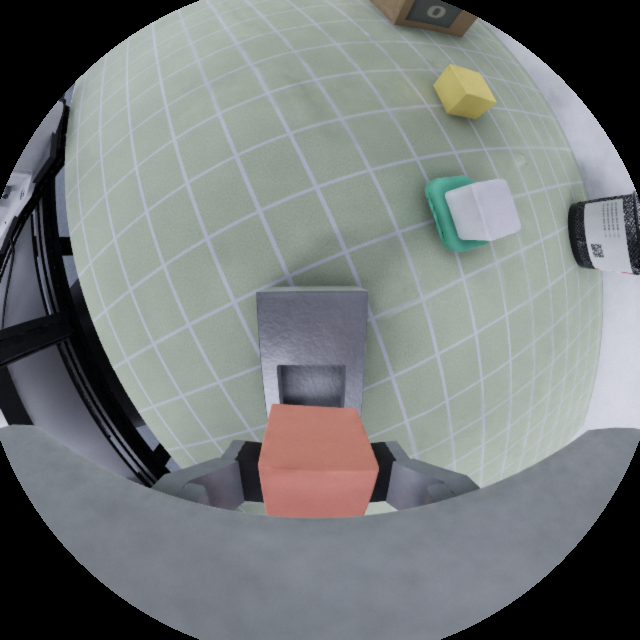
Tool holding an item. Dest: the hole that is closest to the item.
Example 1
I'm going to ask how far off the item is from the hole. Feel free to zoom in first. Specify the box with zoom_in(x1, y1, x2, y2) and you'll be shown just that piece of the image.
zoom_in(220, 320, 470, 570)
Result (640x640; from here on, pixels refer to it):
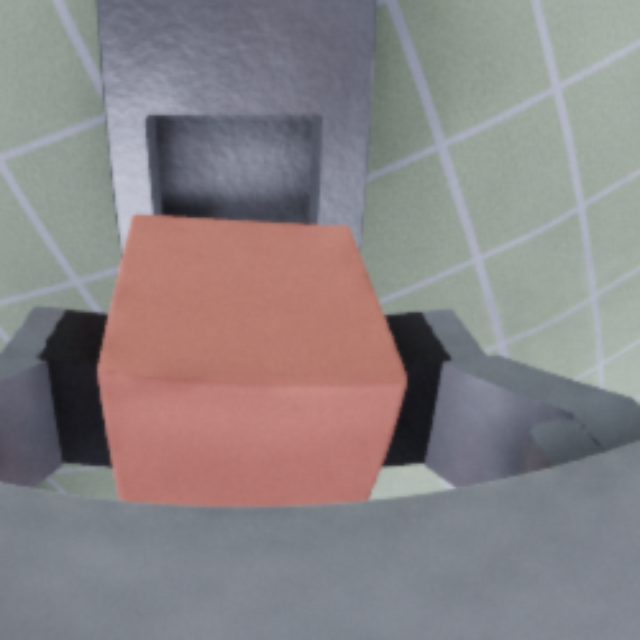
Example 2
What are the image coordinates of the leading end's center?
x=237, y=305
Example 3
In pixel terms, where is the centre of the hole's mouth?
x=235, y=193
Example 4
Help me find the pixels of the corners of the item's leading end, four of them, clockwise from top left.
x=131, y=212, x=352, y=221, x=326, y=374, x=139, y=369
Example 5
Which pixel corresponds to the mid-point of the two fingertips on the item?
x=243, y=353
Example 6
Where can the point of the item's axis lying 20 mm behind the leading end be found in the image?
x=238, y=391
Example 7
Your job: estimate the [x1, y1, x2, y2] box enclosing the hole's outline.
[144, 112, 323, 262]
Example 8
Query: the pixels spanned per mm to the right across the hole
4.6
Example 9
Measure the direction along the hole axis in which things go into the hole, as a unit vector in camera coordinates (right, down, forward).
[-0.04, -0.21, 0.98]
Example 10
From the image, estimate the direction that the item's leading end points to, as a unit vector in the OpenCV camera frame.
[-0.03, -0.20, 0.98]
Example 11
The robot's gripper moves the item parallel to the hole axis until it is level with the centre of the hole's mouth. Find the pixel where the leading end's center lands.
x=234, y=201
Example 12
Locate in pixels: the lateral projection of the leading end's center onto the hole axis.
x=238, y=296
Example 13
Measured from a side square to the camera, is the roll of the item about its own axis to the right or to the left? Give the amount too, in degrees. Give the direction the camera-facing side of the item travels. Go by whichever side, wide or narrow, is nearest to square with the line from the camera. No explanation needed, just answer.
3 degrees right
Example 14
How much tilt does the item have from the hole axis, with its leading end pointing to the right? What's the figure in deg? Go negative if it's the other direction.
1
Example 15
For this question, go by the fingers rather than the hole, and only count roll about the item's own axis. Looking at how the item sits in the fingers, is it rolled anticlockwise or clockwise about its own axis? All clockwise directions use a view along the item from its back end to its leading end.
Clockwise
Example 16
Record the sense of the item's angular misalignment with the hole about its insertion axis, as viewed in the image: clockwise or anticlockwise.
clockwise
